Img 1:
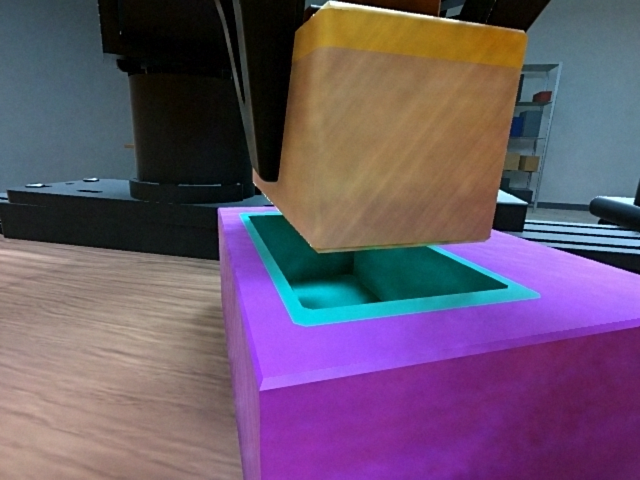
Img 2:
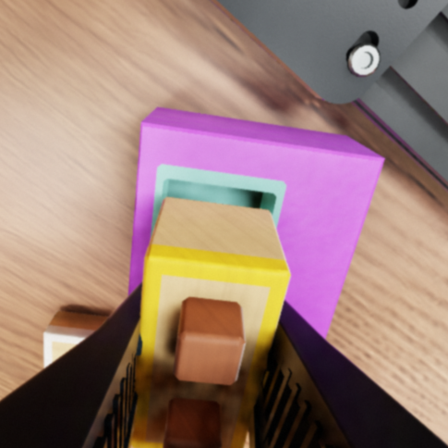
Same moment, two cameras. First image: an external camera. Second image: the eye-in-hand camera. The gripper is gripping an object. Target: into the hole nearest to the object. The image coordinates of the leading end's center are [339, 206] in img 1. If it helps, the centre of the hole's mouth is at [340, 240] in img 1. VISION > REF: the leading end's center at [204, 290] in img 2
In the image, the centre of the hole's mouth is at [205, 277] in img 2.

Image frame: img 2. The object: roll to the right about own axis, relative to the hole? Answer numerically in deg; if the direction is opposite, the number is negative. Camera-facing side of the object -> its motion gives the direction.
0
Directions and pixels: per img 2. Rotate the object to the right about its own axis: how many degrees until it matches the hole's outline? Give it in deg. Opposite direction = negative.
0
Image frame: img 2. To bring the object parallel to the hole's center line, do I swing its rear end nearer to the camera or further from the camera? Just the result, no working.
Nearer
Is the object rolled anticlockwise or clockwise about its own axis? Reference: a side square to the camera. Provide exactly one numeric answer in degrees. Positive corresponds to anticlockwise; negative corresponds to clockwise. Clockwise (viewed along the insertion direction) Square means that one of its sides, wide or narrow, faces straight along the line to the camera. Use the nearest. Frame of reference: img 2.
-5
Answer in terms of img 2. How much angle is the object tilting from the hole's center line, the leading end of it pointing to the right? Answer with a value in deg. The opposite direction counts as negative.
0
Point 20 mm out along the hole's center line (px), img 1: [344, 154]
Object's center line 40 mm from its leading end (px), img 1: [350, 10]
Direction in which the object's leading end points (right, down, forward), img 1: [-0.04, 0.95, 0.30]
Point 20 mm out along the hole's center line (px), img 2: [204, 316]
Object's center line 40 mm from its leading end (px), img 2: [199, 404]
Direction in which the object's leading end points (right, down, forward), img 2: [0.00, -0.40, 0.91]
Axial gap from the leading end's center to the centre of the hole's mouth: 8.3 mm
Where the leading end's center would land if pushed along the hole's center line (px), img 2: [204, 275]
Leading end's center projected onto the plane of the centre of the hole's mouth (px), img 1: [337, 240]
